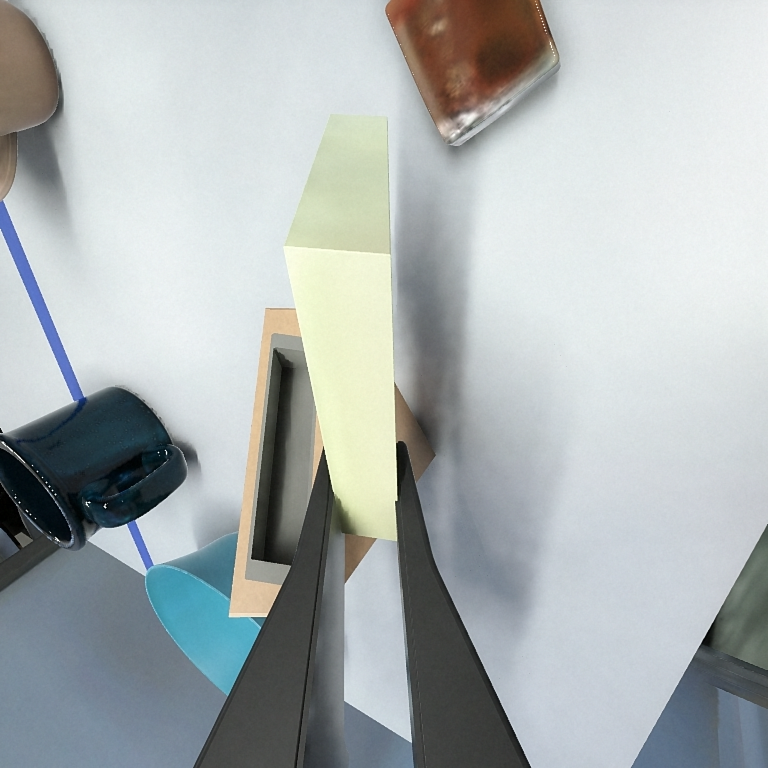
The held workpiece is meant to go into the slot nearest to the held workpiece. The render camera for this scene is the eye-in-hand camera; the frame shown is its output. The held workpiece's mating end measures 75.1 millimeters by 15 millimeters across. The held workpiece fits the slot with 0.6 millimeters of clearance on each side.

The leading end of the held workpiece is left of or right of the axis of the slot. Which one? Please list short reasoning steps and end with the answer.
Leading end at [372, 429], slot at [286, 446]
Gap along the axis ≈ 17.3 mm
Pushed straight in, it lands at [372, 444]
Its miss has a component of 82.3 px right
Scale that way ≈ 2.96 px/mm
Offset = 82.3 / 2.96 = 27.8 mm
So: Right
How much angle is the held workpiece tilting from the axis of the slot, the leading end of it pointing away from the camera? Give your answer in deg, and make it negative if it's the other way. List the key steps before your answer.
Leading end at [372, 429]
50 mm back along its center line: [369, 286]
If it were straight, that would be at [372, 356]
The difference has a component of 78.0 px farther from the camera
At about 3.98 px/mm, that's 78.0 / 3.98 = 19.6 mm
Its back end leans asin(19.6 / 50) = 23° that way, so its leading end points closer to the camera
So: -23
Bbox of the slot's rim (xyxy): [252, 347, 315, 567]
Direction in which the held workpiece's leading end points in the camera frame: [0.00, 0.74, 0.68]
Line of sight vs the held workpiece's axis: 42°
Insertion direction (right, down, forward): [-0.02, 0.39, 0.92]
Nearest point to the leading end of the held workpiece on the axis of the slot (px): [277, 431]
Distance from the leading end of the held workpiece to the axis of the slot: 29.2 mm
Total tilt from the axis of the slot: 24°
